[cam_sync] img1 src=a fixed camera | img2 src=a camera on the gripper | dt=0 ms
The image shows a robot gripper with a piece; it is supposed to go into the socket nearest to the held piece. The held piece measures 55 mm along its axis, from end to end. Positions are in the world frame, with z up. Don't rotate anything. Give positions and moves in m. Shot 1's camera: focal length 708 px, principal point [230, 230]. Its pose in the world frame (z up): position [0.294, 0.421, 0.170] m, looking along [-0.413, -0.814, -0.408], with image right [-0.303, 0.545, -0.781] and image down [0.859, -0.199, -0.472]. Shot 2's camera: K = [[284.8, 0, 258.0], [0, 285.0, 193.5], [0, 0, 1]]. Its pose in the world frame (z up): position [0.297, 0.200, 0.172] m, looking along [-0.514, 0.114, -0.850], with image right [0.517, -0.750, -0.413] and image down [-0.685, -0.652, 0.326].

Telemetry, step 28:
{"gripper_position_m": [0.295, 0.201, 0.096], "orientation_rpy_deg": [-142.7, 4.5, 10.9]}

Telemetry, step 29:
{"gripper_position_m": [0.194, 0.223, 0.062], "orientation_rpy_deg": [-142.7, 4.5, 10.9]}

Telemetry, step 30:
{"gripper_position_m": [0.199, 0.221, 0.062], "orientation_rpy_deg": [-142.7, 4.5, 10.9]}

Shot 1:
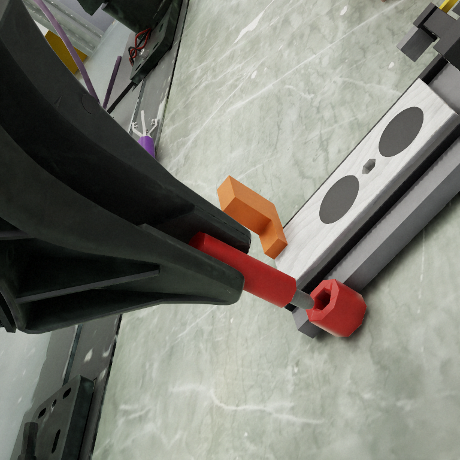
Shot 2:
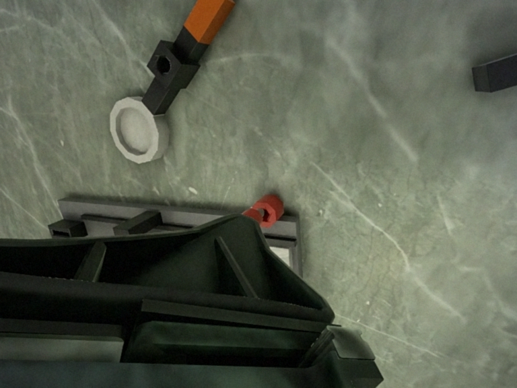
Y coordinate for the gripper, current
0.221 m
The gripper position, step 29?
[0.194, 0.223, 0.062]
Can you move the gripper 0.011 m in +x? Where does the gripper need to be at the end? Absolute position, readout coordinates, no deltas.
[0.210, 0.221, 0.062]
